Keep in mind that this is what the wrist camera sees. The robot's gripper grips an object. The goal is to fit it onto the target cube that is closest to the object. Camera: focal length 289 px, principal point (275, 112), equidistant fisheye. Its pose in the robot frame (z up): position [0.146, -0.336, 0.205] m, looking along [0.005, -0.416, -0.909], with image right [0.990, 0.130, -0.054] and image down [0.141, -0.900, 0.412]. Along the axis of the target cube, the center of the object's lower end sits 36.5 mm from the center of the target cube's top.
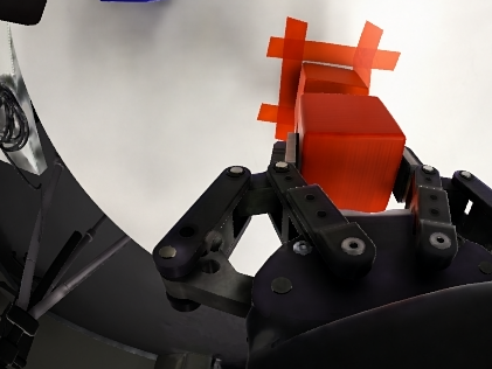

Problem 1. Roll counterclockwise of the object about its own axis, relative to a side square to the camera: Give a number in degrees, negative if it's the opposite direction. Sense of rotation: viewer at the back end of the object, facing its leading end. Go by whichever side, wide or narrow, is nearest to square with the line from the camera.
-20
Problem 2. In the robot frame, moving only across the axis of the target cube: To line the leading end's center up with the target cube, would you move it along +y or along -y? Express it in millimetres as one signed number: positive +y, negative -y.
-5.0
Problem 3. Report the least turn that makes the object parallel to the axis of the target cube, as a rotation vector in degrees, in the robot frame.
[-1, 0, 0]
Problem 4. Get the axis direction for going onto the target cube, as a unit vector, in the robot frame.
[0.00, 0.00, -1.00]
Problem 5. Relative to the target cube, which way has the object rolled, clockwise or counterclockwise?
counterclockwise
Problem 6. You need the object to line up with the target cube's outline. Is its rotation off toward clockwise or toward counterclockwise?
It's off toward counterclockwise.
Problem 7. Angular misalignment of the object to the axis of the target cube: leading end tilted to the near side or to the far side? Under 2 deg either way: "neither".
neither
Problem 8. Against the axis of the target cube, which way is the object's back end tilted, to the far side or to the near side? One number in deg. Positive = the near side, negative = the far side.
0
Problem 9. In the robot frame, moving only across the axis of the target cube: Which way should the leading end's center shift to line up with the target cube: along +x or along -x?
+x
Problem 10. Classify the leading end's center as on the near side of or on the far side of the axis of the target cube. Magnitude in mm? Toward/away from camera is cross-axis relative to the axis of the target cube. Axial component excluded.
5.6 mm to the near side
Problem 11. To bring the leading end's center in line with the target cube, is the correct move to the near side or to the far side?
far side
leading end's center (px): (336, 130)
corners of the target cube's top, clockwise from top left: (305, 78), (370, 88), (354, 145), (294, 137)
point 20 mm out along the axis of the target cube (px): (335, 125)
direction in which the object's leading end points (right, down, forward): [0.06, -0.42, 0.91]
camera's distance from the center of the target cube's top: 22.0 cm
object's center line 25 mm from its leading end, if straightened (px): (342, 150)
